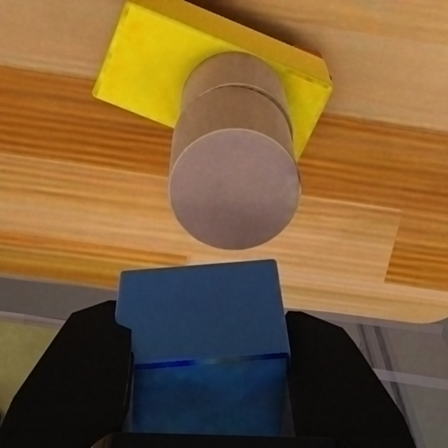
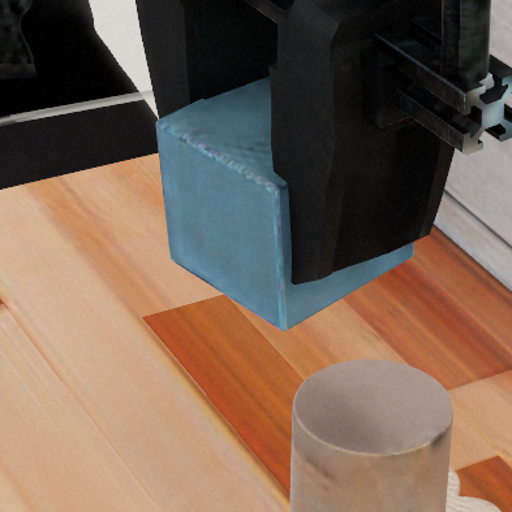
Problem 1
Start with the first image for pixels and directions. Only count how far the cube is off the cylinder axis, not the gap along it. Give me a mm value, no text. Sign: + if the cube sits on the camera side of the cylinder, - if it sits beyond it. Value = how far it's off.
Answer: -14
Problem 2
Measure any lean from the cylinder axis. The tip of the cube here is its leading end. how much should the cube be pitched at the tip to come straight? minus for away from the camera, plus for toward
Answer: -4.9°
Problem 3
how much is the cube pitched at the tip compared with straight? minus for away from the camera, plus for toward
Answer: +4.9°
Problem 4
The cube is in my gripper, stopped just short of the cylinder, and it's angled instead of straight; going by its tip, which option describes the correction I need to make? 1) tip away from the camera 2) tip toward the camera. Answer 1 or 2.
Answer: 1
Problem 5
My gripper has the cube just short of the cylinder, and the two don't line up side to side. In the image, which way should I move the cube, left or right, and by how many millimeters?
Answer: Right, 7 mm
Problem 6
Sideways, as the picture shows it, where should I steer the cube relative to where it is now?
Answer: Further right
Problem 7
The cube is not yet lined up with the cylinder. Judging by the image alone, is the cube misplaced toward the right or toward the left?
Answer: Toward the left
